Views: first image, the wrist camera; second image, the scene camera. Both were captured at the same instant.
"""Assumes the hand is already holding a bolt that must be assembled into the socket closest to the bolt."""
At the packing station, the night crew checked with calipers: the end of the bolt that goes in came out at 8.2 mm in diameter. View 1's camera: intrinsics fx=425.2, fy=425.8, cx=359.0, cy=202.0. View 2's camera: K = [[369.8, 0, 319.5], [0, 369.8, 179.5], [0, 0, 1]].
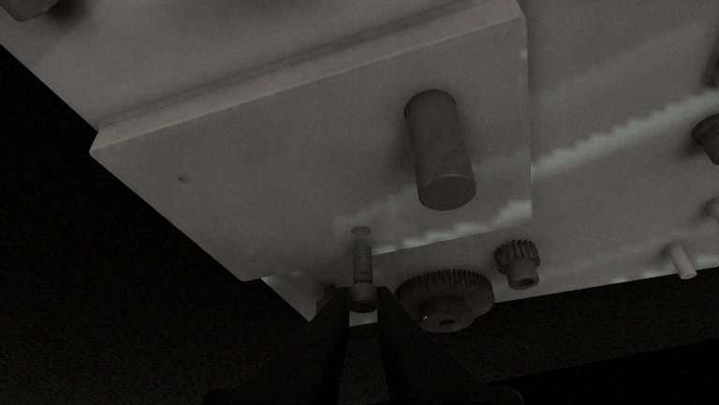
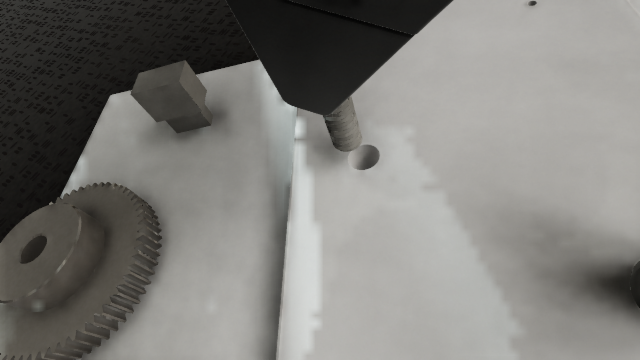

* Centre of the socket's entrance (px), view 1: (361, 231)
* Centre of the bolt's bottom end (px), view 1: (362, 248)
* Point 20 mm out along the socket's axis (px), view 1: (362, 270)
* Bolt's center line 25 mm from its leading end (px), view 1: (363, 299)
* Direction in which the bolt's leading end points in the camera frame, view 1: [-0.01, -0.77, 0.63]
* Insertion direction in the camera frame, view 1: [-0.03, -0.78, 0.62]
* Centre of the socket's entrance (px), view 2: (363, 156)
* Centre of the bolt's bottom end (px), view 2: (347, 141)
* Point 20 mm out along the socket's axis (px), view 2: (348, 108)
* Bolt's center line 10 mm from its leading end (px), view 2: (339, 115)
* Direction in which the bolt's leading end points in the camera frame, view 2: [0.26, 0.56, 0.79]
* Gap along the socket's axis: 7 mm
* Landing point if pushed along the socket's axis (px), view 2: (353, 156)
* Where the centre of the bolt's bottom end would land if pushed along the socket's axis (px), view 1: (361, 235)

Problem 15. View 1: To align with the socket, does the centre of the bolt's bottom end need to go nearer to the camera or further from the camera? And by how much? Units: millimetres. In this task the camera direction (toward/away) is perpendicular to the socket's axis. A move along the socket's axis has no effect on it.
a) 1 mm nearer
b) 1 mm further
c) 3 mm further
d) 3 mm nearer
d

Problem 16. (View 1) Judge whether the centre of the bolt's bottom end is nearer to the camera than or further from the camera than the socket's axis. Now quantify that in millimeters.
Further, 3 mm

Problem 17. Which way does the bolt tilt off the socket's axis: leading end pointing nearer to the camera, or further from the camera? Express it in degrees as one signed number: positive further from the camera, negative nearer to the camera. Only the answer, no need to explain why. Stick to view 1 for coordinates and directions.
+1

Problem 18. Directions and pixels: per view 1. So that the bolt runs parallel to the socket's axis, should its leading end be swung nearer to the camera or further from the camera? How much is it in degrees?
Nearer, 1 degree

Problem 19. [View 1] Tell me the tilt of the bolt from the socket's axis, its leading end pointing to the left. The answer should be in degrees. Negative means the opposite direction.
-1
